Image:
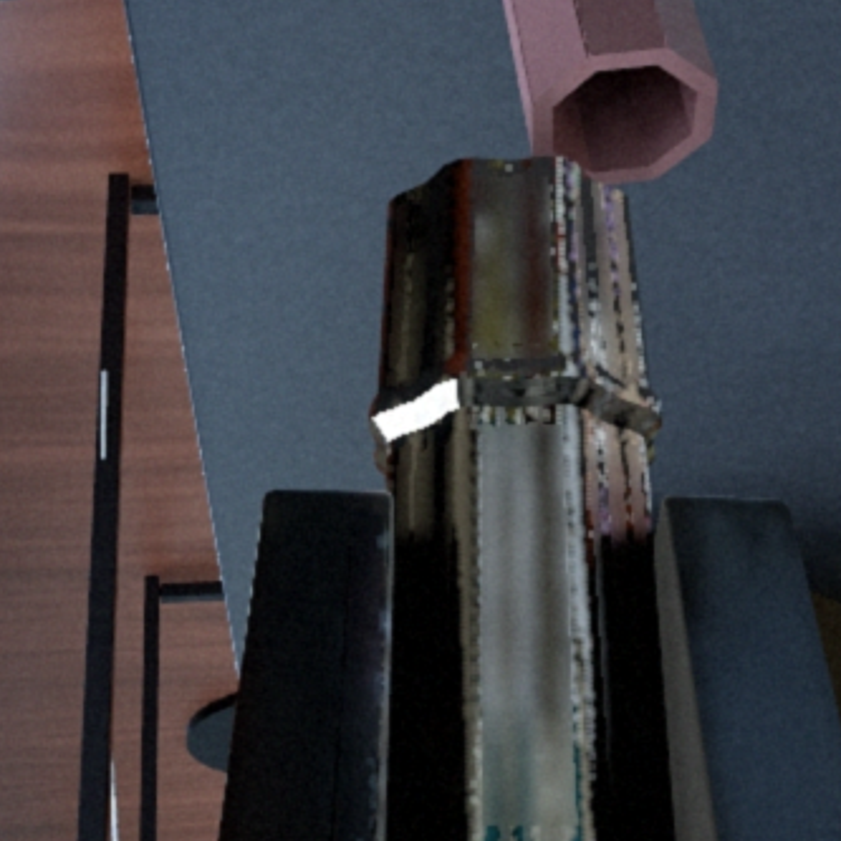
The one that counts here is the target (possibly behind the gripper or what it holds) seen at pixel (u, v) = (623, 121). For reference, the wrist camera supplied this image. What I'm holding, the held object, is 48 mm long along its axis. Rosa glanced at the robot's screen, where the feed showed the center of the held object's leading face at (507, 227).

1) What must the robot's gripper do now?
Tilt the held object's rear end 7 deg right and 6 deg toward the camera, pivoting on its leading end. Move the held object 9 mm right and 2 mm toward the camera. Then slide it straight on.

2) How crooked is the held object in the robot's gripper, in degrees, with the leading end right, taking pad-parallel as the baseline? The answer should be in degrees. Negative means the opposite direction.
-1
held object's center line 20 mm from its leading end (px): (516, 504)
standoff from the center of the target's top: 5 mm
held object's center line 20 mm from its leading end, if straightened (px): (550, 483)
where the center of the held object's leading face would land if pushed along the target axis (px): (497, 168)
